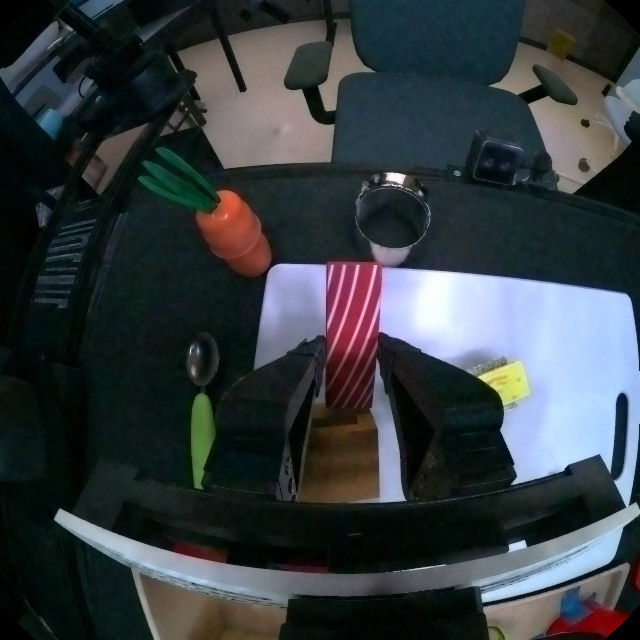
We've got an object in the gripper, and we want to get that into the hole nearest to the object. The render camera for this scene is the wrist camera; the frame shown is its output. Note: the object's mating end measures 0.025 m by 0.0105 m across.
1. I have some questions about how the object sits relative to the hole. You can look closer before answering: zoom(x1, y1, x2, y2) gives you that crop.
zoom(210, 220, 470, 480)
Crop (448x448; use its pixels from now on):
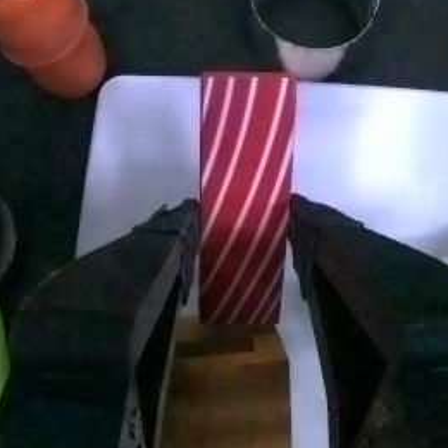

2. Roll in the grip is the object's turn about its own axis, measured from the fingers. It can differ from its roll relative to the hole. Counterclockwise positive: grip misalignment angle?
+5°

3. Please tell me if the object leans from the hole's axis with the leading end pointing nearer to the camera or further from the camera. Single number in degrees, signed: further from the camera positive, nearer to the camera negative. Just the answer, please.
+13

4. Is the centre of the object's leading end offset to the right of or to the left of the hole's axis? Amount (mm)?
Right, 9.6 mm

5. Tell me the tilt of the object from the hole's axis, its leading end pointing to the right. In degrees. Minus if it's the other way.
-6

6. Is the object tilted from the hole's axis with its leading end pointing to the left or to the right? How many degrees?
Left, 6°

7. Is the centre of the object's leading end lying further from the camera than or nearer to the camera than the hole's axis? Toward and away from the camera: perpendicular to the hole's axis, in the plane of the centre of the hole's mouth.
Further

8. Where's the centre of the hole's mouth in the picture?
(209, 347)

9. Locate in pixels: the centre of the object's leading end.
(237, 316)

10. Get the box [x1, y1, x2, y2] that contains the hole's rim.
[166, 334, 254, 359]

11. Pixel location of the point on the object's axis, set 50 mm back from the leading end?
(245, 166)

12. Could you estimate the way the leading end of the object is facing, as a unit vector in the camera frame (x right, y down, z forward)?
[0.00, 0.95, 0.32]

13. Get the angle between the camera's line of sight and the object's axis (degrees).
55°

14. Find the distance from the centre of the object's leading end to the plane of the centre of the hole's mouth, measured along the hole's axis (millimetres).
6.2 mm

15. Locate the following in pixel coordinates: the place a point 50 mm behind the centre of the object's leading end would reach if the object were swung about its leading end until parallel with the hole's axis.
(223, 160)

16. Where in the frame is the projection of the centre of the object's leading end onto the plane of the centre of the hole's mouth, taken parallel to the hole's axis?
(239, 334)

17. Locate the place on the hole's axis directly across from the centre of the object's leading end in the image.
(208, 329)

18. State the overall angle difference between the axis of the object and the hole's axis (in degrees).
14°

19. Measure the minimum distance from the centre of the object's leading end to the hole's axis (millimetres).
12.2 mm
